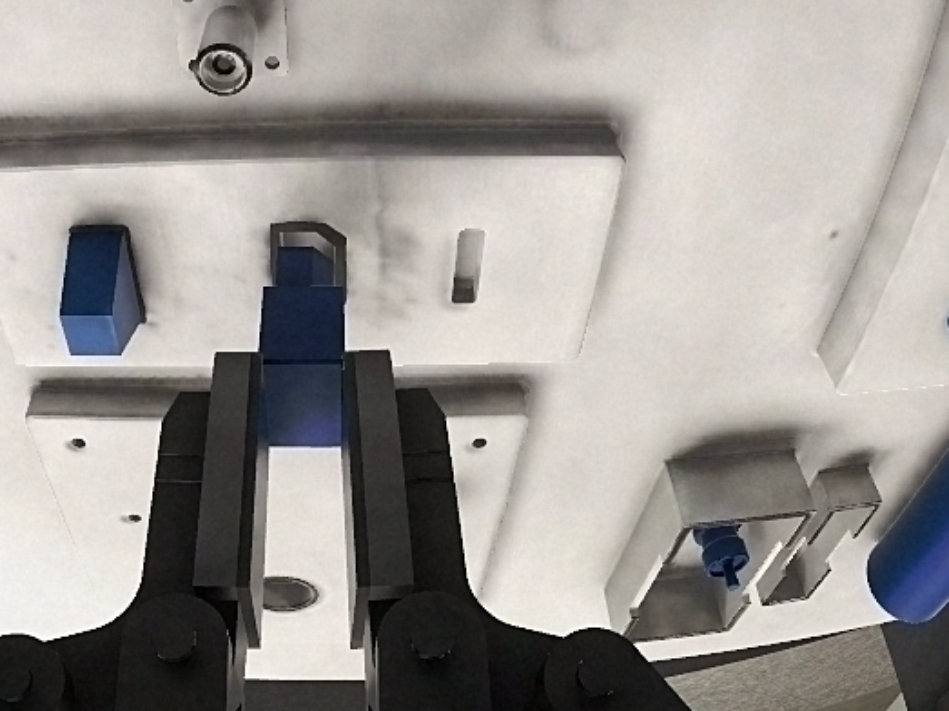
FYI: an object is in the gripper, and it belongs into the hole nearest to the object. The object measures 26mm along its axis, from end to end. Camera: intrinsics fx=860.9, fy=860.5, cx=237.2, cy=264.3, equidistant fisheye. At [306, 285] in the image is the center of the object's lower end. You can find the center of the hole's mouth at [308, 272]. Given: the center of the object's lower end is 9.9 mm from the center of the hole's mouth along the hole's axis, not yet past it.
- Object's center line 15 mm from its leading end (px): [304, 353]
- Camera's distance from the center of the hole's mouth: 15.4 cm
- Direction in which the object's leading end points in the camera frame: [0.08, -0.68, 0.73]
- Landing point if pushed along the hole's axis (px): [307, 248]
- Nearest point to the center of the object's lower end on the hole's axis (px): [308, 309]
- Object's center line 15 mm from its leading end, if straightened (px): [305, 349]

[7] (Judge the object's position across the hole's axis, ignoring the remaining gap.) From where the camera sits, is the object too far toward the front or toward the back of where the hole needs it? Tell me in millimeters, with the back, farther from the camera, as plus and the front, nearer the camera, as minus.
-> -5.4 mm

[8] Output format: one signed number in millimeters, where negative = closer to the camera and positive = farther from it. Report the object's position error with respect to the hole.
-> -5.4

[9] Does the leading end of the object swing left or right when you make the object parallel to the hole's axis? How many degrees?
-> 1° left

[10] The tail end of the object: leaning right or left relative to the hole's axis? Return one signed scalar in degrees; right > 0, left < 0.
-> -1

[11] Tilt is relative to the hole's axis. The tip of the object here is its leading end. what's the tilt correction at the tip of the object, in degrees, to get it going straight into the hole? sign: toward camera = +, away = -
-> -4°
